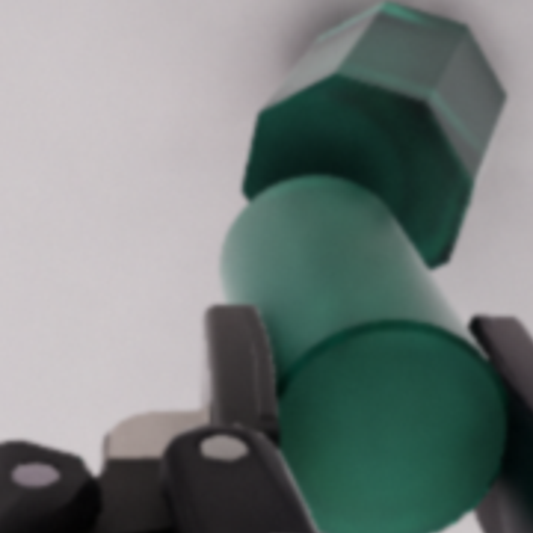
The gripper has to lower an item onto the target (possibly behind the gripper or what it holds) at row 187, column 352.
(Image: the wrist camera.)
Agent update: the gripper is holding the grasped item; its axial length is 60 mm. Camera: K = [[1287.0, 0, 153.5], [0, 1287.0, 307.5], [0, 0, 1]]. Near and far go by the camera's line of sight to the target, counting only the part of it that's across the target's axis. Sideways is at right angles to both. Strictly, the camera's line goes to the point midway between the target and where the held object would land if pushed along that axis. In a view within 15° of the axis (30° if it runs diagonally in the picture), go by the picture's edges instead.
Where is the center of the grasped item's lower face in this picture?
x=311, y=264

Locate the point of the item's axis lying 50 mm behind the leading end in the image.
x=368, y=388

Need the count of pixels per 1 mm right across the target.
6.0

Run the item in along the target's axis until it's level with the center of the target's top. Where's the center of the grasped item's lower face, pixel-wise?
x=340, y=214

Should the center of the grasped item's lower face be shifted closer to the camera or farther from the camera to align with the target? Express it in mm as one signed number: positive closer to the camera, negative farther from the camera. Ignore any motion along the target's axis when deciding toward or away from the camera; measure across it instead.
6

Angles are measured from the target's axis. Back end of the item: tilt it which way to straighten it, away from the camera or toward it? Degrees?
Away from the camera, 20.8°

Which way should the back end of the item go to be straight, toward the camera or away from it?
Away from the camera, by 20.8°.

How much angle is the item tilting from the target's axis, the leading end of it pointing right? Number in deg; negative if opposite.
-15.9

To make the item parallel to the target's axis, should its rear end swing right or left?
Left

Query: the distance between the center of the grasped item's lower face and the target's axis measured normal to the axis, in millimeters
6 mm
